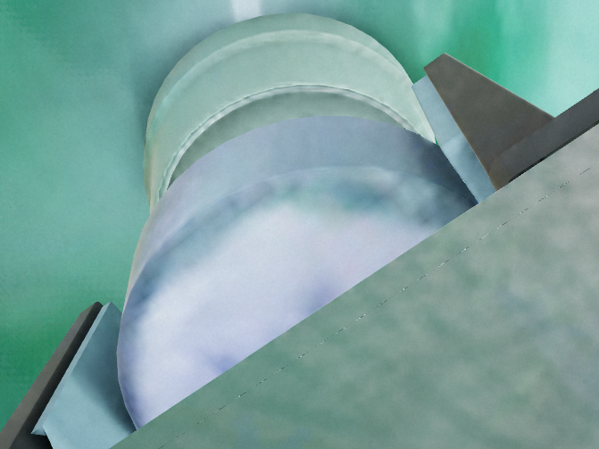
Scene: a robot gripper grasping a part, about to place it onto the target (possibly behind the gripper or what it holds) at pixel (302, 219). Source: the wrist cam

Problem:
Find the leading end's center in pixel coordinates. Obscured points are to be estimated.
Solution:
(323, 294)

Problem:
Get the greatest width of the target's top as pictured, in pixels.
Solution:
301

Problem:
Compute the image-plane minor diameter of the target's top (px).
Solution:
255

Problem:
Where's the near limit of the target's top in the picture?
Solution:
(271, 80)

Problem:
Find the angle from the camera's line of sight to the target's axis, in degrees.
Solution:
32

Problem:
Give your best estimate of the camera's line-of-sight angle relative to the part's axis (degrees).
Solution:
33

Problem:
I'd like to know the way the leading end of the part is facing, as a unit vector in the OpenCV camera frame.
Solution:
[-0.09, -0.49, 0.87]

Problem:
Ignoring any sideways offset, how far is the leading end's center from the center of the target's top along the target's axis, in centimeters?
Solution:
2.9 cm

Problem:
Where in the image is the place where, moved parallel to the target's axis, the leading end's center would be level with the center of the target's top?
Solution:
(303, 205)

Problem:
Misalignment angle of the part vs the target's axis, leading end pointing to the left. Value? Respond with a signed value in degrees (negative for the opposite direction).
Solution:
-1

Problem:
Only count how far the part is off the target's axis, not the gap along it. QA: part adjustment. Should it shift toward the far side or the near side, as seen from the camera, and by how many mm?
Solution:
Far side, 3 mm

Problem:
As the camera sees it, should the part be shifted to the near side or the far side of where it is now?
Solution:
the far side

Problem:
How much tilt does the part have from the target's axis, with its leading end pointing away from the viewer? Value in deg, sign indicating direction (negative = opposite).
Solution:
4

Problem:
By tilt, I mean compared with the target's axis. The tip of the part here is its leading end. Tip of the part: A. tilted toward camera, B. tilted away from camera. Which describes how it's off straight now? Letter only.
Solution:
B

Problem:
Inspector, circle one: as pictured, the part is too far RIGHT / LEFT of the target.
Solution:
Right

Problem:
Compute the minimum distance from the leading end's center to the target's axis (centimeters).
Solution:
0.3
